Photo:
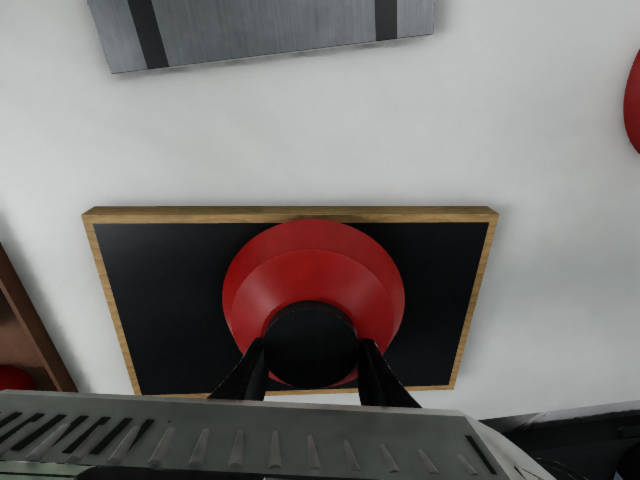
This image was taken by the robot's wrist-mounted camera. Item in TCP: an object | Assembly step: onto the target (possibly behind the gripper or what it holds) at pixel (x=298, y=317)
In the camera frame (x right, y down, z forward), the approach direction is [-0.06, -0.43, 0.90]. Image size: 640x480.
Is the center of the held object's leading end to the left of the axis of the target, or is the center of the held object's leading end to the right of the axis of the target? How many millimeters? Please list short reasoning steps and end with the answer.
Leading end at x=313, y=305, target at x=298, y=317
Gap along the axis ≈ 13.1 mm
Pushed straight on, it lands at x=312, y=293
Its miss has a component of 14.4 px to the right
Scale that way ≈ 1.6 px/mm
Offset = 14.4 / 1.6 = 9.0 mm
=> right, 9.0 mm

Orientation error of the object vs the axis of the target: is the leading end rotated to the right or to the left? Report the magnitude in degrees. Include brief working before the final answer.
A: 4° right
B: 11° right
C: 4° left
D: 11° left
Leading end at x=313, y=305
30 mm back along its center line: x=311, y=338
If it were straight, that would be at x=315, y=341
The difference has a component of 4.2 px to the left
At about 2.0 px/mm, that's 4.2 / 2.0 = 2.1 mm
Its back end leans asin(2.1 / 30) = 4° that way, so its leading end points to the right
=> A

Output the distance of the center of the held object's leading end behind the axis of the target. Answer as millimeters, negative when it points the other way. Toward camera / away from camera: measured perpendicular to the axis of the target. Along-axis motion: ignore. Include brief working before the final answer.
Leading end at x=313, y=305, target at x=298, y=317
Gap along the axis ≈ 13.1 mm
Pushed straight on, it lands at x=312, y=293
Its miss has a component of 23.6 px toward the viewer
Scale that way ≈ 1.31 px/mm
Offset = 23.6 / 1.31 = 18.0 mm
=> -18.0

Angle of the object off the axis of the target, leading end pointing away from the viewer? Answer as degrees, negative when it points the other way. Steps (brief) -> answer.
Leading end at x=313, y=305
30 mm back along its center line: x=311, y=338
If it were straight, that would be at x=315, y=341
The difference has a component of 3.8 px toward the viewer
At about 1.56 px/mm, that's 3.8 / 1.56 = 2.4 mm
Its back end leans asin(2.4 / 30) = 5° that way, so its leading end points away from the viewer
=> 5

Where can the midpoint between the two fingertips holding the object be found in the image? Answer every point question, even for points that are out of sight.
x=312, y=351

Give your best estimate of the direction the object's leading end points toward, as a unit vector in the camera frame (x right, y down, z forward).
[0.01, -0.35, 0.94]

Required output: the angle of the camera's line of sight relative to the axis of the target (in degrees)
38°
